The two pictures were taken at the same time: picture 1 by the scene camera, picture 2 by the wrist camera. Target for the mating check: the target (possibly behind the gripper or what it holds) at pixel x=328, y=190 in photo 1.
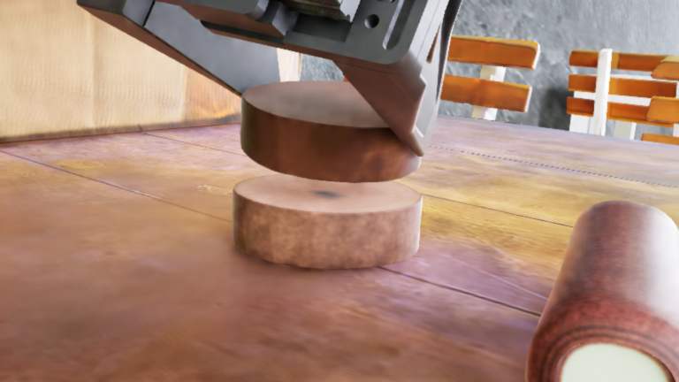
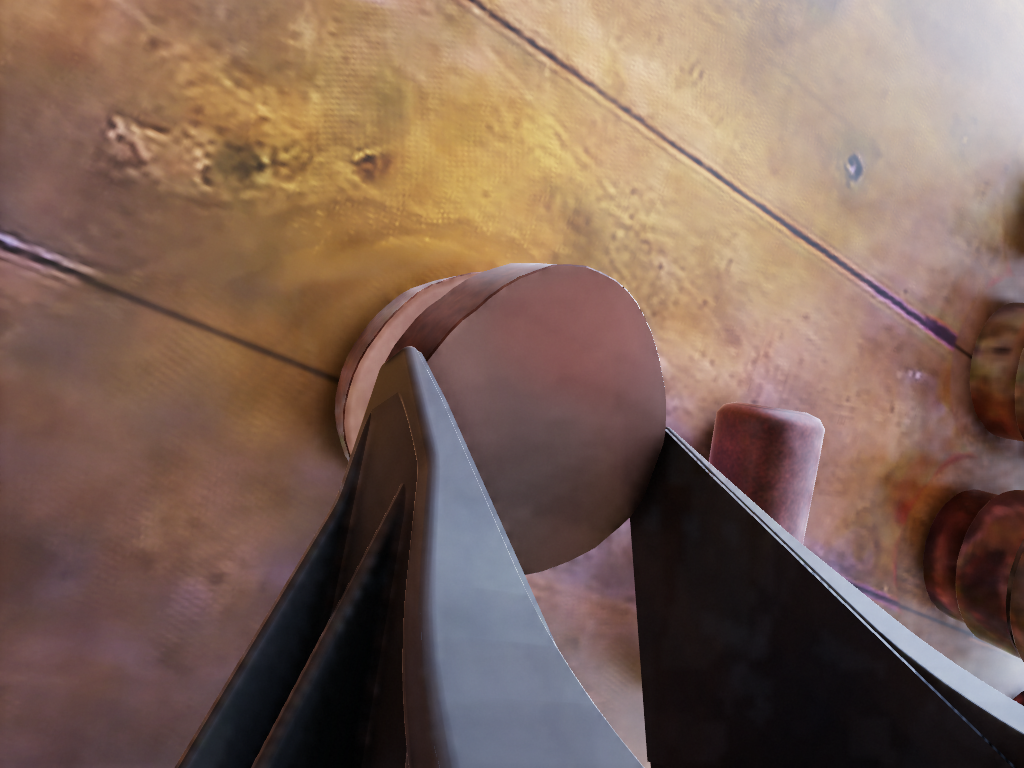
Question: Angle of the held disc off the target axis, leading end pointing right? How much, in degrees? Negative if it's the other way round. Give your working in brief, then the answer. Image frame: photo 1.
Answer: Leading end at (332, 150)
10 mm back along its center line: (335, 123)
If it were straight, that would be at (333, 122)
The difference has a component of 1.1 px right
At about 2.8 px/mm, that's 1.1 / 2.8 = 0.4 mm
Its tail end leans asin(0.4 / 10) = 2° that way, so its leading end points left
Answer: -2
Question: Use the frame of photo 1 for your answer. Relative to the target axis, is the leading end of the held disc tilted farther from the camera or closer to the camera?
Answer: Farther
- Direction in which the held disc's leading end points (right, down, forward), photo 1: [-0.10, 0.93, 0.36]
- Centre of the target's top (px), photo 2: (481, 403)
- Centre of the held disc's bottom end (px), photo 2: (505, 407)
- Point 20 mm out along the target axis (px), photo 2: (513, 414)
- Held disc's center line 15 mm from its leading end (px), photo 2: (537, 425)
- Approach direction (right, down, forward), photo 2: [-0.39, -0.09, 0.92]
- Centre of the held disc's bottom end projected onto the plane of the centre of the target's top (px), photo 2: (483, 400)
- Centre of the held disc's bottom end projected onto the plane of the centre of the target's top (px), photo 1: (330, 189)
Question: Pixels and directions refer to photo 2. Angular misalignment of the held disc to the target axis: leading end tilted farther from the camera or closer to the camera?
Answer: Closer
